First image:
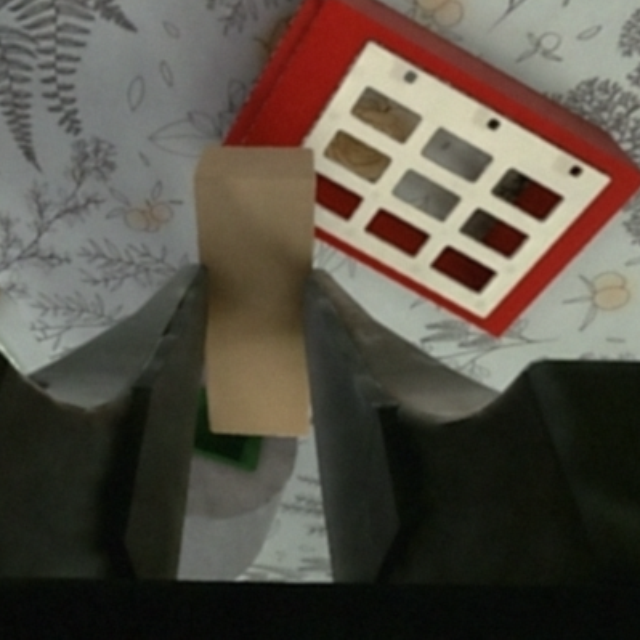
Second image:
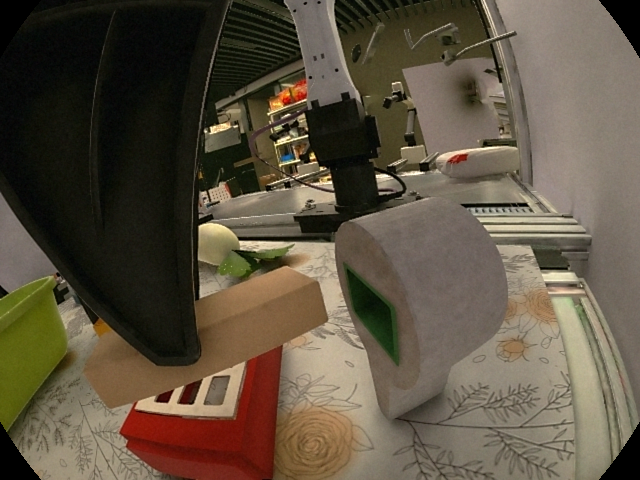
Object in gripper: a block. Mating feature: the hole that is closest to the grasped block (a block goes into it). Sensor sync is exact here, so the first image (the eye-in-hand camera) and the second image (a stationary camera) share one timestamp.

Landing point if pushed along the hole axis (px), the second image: (348, 276)
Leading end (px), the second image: (306, 290)

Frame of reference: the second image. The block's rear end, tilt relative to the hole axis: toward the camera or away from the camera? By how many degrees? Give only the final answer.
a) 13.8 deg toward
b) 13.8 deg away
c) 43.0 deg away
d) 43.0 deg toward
a

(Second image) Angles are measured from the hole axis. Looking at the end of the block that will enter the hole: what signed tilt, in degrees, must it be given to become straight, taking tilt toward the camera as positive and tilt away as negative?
13.8°

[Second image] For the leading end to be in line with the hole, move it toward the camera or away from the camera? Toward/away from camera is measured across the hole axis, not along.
Toward
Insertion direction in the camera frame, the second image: [0.93, -0.29, 0.21]

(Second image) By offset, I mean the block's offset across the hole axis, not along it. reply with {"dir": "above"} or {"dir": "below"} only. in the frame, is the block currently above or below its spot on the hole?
{"dir": "above"}

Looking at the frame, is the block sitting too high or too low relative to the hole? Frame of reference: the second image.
Too high
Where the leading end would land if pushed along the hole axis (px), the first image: (246, 453)
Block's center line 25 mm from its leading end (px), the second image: (237, 319)
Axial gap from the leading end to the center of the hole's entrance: 16 mm
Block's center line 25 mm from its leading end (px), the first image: (259, 339)
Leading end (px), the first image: (260, 412)
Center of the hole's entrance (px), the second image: (368, 310)

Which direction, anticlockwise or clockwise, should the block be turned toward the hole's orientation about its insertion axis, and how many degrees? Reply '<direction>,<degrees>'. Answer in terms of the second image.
clockwise,5.0

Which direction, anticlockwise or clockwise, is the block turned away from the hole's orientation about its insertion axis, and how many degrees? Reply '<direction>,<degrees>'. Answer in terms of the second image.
anticlockwise,5.0
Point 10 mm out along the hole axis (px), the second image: (339, 321)
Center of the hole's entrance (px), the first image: (201, 419)

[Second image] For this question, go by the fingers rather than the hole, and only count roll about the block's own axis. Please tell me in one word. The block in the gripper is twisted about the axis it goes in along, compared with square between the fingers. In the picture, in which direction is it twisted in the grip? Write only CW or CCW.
CW

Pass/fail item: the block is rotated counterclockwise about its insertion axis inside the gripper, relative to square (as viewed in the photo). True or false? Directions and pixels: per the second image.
False
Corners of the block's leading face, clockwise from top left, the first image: (216, 389), (308, 393), (309, 438), (209, 434)
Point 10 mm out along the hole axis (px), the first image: (209, 394)
